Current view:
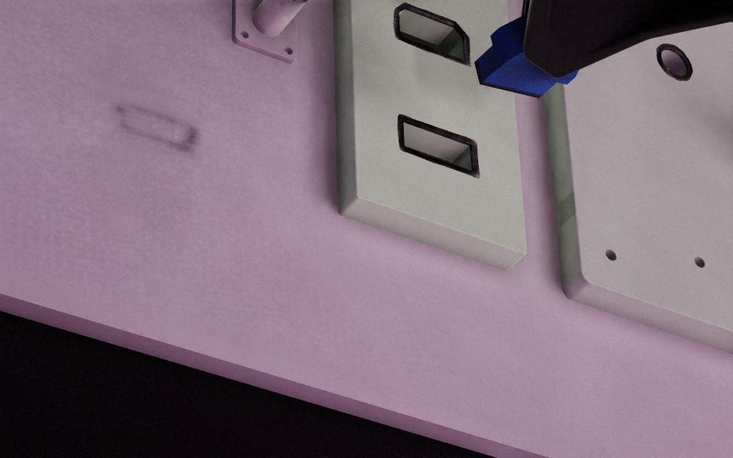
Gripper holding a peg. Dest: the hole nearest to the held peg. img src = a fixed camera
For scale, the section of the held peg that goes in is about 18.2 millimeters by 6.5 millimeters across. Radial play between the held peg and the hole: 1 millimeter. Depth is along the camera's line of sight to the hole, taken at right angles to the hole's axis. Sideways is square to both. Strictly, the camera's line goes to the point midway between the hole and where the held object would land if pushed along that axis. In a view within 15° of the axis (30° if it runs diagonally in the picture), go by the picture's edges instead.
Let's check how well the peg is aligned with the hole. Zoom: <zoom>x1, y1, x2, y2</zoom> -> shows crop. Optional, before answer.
<zoom>390, 0, 640, 250</zoom>
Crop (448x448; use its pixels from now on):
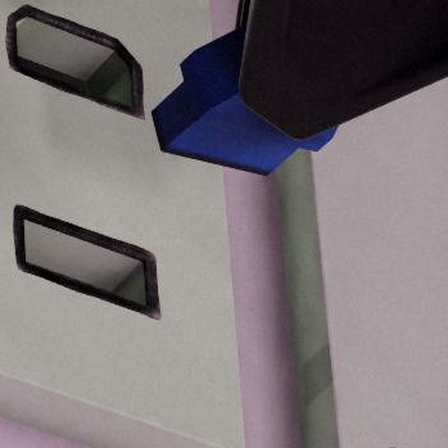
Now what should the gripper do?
Tilt the peg's top 3° left, pivoting on its lower end. Twist it 11° clockwise, as seen from its top. Then slide it straight in.
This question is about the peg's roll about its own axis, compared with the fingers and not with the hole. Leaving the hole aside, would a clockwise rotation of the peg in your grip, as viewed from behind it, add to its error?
No
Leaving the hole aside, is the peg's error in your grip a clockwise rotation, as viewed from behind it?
No
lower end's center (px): [209, 144]
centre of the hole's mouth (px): [86, 261]
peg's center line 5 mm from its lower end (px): [231, 123]
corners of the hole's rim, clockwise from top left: [23, 214], [146, 258], [149, 307], [25, 263]
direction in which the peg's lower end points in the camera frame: [-0.56, 0.50, 0.66]
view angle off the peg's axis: 53°
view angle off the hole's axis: 50°
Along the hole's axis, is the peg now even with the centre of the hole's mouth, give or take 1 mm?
no
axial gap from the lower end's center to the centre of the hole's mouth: 30 mm
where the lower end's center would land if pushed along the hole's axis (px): [90, 264]
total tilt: 3°
